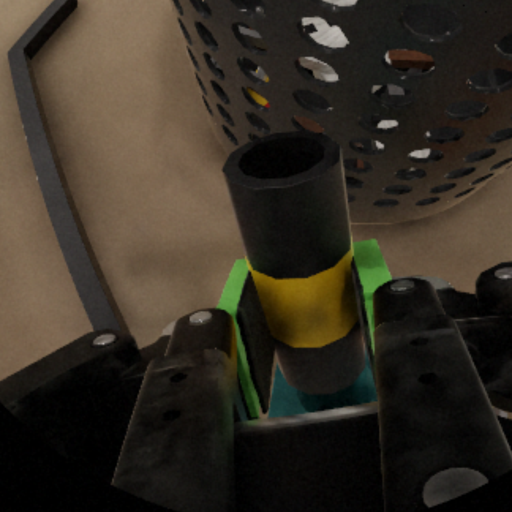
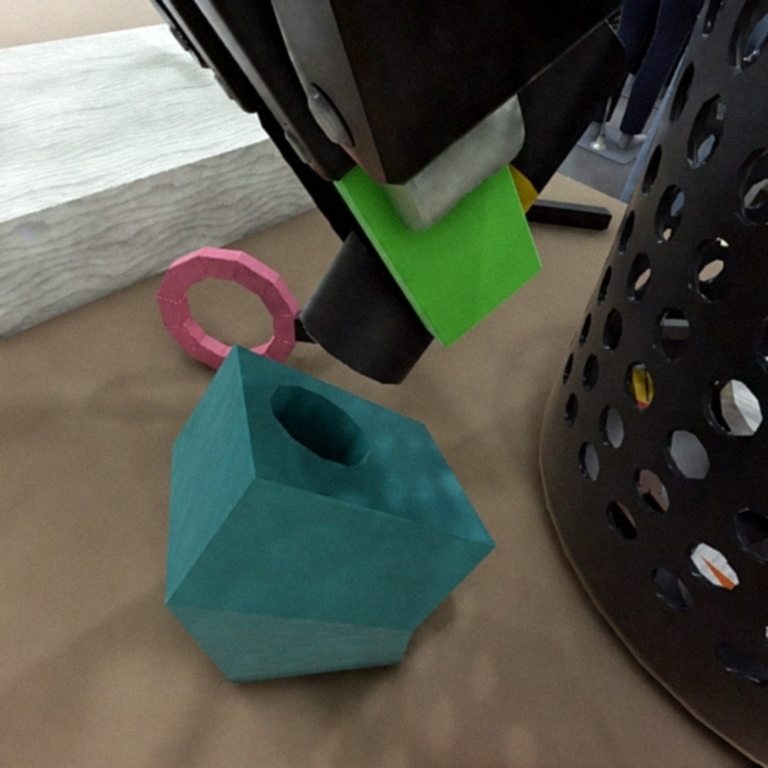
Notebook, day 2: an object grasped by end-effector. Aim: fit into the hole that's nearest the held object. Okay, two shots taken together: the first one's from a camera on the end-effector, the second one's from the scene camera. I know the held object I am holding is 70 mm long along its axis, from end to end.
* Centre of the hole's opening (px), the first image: [336, 386]
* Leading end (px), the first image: [322, 360]
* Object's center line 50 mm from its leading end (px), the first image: [295, 230]
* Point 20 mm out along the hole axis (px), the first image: [330, 349]
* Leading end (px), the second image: [352, 347]
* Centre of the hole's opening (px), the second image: [321, 423]
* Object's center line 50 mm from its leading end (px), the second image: [494, 137]
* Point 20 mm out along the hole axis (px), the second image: [370, 356]
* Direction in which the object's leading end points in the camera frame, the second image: [-0.56, 0.77, 0.30]
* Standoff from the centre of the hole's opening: 19.3 mm
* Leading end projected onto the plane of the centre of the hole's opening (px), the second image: [306, 412]
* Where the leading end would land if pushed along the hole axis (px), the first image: [329, 395]
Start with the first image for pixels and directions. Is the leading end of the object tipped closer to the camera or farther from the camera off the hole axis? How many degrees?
0°
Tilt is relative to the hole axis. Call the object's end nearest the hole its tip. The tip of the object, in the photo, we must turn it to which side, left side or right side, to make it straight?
left
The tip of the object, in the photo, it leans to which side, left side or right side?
right
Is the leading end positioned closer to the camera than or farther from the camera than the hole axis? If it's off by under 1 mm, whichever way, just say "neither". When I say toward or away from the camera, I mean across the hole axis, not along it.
Closer
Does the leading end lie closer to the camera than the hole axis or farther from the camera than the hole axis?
Closer
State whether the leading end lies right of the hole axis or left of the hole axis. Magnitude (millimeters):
Left, 2.8 mm
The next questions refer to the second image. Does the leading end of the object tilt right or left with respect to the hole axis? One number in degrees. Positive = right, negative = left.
1
